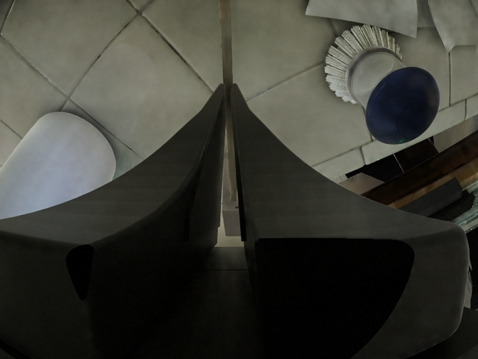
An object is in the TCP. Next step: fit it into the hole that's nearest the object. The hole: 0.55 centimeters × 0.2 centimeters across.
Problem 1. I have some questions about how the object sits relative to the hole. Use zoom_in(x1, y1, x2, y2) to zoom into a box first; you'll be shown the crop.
zoom_in(180, 150, 280, 250)
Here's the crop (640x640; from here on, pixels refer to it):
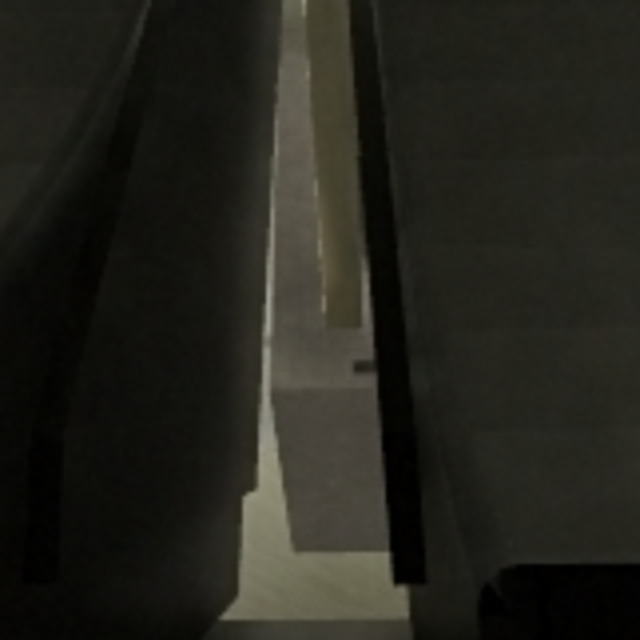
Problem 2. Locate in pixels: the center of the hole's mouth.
[373, 367]
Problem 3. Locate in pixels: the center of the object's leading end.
[343, 324]
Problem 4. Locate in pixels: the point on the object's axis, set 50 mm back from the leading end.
[330, 59]
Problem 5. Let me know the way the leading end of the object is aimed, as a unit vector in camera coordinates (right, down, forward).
[0.01, 0.62, 0.78]
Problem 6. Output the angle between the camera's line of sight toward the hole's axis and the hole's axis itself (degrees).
33 degrees
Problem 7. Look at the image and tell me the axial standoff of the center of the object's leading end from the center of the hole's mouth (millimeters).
7.1 mm
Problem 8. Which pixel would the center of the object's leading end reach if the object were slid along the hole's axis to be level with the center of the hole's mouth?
[345, 354]
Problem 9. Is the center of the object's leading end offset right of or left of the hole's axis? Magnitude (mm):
left, 3.6 mm
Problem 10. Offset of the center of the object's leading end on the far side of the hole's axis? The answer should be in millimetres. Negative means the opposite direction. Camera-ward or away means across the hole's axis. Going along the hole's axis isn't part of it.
2.2
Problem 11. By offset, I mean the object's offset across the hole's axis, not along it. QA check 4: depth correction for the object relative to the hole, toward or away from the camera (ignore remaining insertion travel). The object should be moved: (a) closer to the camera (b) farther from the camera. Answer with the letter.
a
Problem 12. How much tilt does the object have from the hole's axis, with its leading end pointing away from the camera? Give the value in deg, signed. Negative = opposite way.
1
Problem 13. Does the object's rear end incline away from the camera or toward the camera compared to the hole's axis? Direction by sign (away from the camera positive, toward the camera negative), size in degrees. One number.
-1
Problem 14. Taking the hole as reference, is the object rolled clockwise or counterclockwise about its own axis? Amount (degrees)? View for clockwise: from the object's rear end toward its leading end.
Unclear from this view: probably between 3 degrees clockwise and 27 degrees counterclockwise. A closer look or another angle would help.
